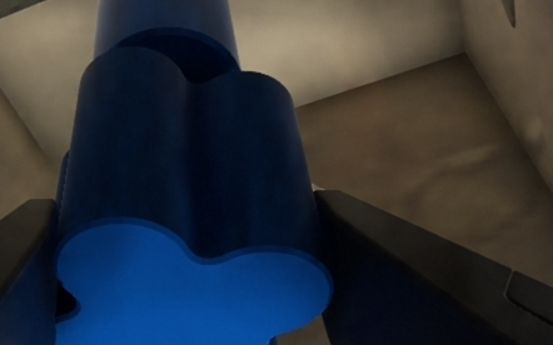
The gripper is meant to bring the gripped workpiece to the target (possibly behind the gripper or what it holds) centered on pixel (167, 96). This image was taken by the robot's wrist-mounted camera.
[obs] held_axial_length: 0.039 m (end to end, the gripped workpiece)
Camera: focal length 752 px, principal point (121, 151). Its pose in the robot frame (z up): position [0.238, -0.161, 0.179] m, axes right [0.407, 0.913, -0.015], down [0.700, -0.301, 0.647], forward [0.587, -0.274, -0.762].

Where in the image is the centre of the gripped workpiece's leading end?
(172, 143)

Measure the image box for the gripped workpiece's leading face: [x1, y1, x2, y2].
[53, 33, 310, 232]

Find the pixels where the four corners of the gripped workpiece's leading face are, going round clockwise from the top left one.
(90, 33), (310, 81), (239, 232), (53, 196)

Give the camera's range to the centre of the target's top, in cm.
14.3 cm

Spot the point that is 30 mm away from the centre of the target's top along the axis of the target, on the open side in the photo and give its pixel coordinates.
(172, 208)

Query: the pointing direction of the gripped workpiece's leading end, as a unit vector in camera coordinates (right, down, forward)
[0.04, -0.64, 0.77]

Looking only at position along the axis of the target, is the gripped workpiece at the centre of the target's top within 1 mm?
no

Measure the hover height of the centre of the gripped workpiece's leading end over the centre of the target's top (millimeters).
13

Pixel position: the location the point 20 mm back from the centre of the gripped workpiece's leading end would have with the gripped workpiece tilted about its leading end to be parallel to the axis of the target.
(177, 225)

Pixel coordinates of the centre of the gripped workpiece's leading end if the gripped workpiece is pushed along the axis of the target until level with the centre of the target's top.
(170, 98)

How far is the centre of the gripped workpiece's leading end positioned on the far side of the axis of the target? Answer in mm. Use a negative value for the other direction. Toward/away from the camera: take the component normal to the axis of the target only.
+1

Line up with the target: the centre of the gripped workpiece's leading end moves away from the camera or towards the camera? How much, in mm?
1 mm towards

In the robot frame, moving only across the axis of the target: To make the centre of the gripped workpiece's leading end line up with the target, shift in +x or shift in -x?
-x

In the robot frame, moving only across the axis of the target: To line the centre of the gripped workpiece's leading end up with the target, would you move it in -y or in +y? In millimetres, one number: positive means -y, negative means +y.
0

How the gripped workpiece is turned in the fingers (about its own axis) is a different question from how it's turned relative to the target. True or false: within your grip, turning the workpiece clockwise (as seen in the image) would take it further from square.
True

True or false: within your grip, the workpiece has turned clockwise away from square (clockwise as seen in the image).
True

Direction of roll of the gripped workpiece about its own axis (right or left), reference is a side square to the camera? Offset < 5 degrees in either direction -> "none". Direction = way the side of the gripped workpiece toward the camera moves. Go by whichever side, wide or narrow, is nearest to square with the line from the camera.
right

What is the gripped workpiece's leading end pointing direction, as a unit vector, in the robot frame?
[0.02, 0.02, -1.00]

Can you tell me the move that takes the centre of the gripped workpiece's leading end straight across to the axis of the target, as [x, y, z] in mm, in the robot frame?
[-0.7, -0.3, 0.0]

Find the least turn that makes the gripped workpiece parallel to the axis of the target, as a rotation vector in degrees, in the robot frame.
[-1, 1, 0]

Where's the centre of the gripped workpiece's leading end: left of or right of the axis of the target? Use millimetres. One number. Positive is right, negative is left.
+1
